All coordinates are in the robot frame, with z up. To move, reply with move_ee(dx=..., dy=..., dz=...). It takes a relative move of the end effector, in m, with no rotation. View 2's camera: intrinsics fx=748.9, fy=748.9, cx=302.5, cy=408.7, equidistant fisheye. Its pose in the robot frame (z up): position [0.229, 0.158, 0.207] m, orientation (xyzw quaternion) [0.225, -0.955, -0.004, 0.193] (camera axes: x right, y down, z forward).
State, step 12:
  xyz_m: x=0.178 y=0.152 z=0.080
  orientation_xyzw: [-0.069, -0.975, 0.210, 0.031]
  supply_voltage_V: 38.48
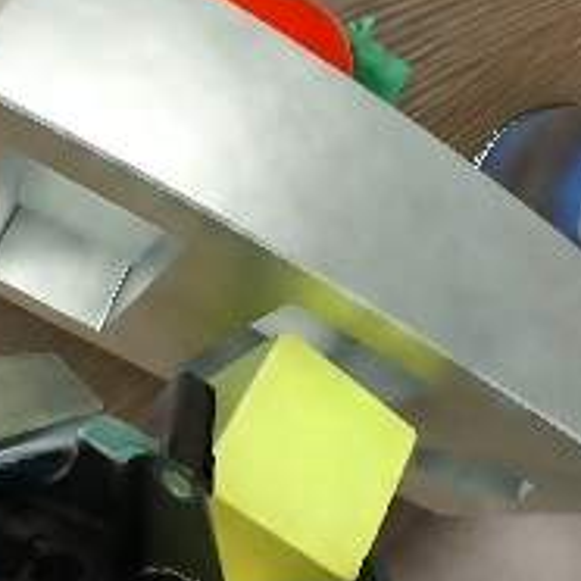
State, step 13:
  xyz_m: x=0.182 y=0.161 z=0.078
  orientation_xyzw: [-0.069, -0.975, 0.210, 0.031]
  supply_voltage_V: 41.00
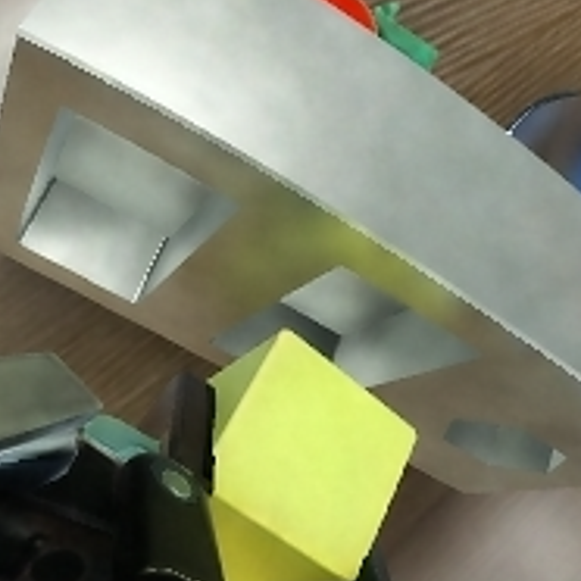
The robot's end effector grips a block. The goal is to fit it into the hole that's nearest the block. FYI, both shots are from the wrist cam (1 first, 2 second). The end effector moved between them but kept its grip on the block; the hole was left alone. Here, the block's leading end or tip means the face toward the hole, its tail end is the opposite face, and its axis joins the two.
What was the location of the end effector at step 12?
x=0.178 y=0.152 z=0.080

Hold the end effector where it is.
move_ee(dx=0.000, dy=0.000, dz=0.000)
